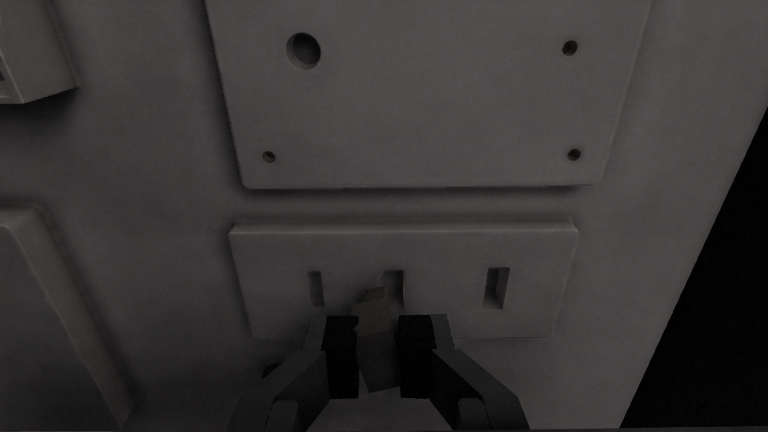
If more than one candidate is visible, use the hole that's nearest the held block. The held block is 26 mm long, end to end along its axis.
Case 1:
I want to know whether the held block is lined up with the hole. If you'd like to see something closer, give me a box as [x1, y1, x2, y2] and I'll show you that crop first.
[320, 230, 480, 390]
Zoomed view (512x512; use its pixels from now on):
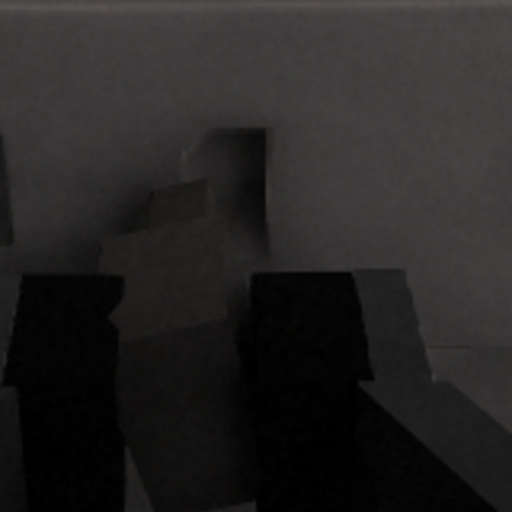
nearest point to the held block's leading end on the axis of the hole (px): [228, 238]

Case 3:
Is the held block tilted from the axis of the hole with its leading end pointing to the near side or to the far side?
far side

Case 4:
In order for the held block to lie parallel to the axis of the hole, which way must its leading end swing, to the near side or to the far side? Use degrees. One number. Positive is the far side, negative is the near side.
-6
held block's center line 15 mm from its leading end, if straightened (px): [189, 355]
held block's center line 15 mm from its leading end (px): [190, 342]
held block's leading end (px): [191, 248]
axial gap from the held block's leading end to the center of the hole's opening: 7 mm
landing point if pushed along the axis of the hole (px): [191, 205]

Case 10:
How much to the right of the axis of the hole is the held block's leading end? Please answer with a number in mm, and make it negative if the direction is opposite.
-4

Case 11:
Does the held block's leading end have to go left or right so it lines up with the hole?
right
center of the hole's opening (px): [227, 194]

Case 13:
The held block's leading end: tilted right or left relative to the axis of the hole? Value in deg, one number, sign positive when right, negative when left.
0
